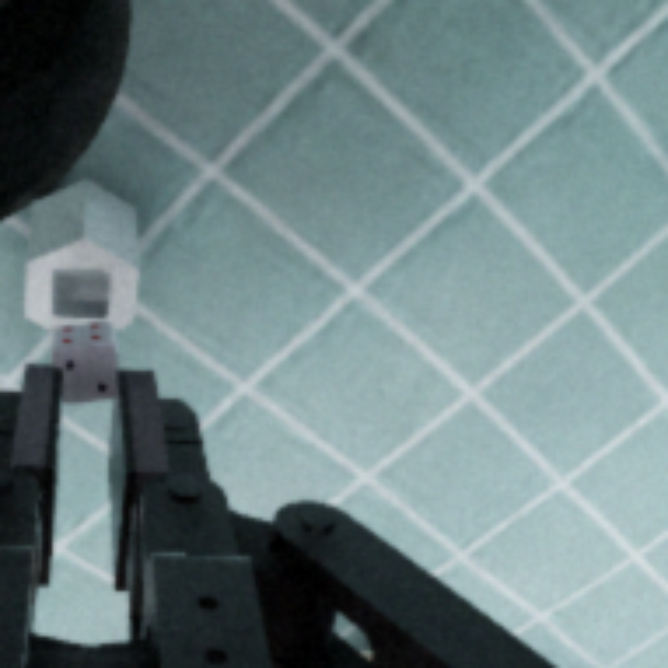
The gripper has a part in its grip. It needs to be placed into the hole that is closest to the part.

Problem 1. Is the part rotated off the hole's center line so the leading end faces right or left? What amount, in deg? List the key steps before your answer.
Leading end at (86, 348)
10 mm back along its center line: (86, 372)
If it were straight, that would be at (85, 380)
The difference has a component of 0.6 px right
At about 5.75 px/mm, that's 0.6 / 5.75 = 0.1 mm
Its tail end leans asin(0.1 / 10) = 1° that way, so its leading end points left
=> Left, 1°

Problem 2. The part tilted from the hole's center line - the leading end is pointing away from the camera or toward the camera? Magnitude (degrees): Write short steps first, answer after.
If it were straight, the part would be seen about 35° from end-on
It's seen about 25° from end-on
Its tail end leans 35 - 25 = 10° toward the camera, so its leading end points away from the camera
=> Away, 10°

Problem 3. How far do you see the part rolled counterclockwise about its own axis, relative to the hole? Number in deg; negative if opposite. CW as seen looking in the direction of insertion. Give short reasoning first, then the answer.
Across its leading end, its midline runs from (55, 351) to (116, 344)
Matched to the hole, that would run from (55, 346) to (117, 350)
So it's rolled about 12° counterclockwise
=> 12

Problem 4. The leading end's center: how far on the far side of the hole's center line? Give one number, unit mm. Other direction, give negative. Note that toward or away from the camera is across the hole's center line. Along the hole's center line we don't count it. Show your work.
Leading end at (86, 348), hole at (80, 293)
Gap along the axis ≈ 28.6 mm
Pushed straight in, it lands at (87, 268)
Its miss has a component of 26.0 px toward the camera
Scale that way ≈ 4.14 px/mm
Offset = 26.0 / 4.14 = 6.3 mm
=> -6.3

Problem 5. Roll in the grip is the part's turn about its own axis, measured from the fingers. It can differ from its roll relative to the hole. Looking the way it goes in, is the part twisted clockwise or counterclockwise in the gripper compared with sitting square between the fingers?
It's twisted counterclockwise in the gripper.

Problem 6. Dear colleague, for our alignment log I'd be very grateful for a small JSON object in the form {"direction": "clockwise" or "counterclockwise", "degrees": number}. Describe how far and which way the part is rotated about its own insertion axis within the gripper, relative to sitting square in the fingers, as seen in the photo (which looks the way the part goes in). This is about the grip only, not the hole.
{"direction": "counterclockwise", "degrees": 11}
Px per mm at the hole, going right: 4.8
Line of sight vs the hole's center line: 32°
